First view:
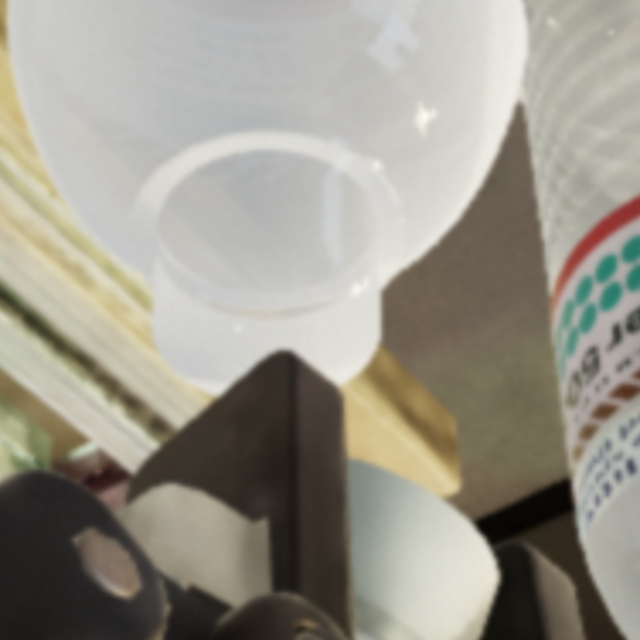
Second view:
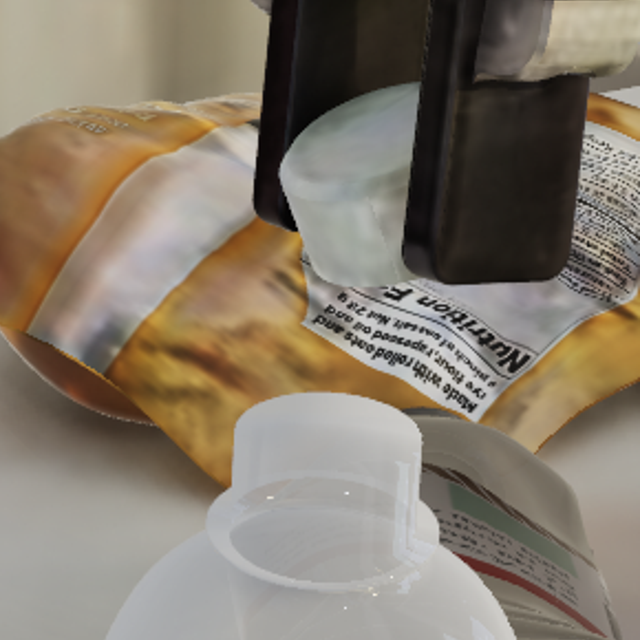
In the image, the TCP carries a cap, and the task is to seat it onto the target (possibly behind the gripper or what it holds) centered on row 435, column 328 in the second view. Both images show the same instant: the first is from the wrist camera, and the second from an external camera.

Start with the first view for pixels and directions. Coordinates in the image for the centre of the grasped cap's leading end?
(358, 539)
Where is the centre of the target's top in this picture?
(266, 329)
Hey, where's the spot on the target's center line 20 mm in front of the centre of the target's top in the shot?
(266, 482)
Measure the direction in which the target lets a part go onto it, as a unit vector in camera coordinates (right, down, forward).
[-0.01, -0.76, 0.64]
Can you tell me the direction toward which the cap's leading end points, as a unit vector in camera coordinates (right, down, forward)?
[0.35, -0.77, 0.53]
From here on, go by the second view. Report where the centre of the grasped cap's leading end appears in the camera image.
(413, 228)
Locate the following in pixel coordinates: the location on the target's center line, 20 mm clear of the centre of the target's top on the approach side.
(337, 295)
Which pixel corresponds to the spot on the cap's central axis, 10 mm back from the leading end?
(388, 161)
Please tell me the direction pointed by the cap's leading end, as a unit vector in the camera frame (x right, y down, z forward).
[0.34, 0.84, 0.43]
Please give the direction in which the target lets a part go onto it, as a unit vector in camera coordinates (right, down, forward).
[-0.02, 0.89, 0.45]
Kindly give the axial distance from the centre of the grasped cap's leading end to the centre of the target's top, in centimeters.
2.92 cm
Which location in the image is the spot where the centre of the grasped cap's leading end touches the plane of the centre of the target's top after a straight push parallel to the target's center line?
(399, 433)
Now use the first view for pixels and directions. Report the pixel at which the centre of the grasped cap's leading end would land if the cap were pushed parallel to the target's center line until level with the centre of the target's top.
(350, 309)
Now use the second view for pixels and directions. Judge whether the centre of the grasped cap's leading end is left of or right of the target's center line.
Right
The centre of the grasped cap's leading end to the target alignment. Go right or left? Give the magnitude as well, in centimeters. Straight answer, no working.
Left, 0.90 cm
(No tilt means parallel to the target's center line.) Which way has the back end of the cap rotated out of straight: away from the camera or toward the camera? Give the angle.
Toward the camera, 3°
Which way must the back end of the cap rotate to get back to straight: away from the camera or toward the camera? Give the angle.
Away from the camera, 3°
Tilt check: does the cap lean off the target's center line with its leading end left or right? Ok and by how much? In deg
Right, 21°
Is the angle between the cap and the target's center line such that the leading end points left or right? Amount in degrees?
Right, 21°
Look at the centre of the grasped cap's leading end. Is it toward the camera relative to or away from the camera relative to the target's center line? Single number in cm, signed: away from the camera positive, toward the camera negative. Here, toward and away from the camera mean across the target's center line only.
0.19
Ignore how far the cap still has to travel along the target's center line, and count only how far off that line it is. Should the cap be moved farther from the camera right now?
No
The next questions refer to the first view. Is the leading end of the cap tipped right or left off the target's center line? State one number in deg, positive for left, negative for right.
-21
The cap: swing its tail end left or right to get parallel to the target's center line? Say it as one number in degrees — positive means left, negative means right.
-21
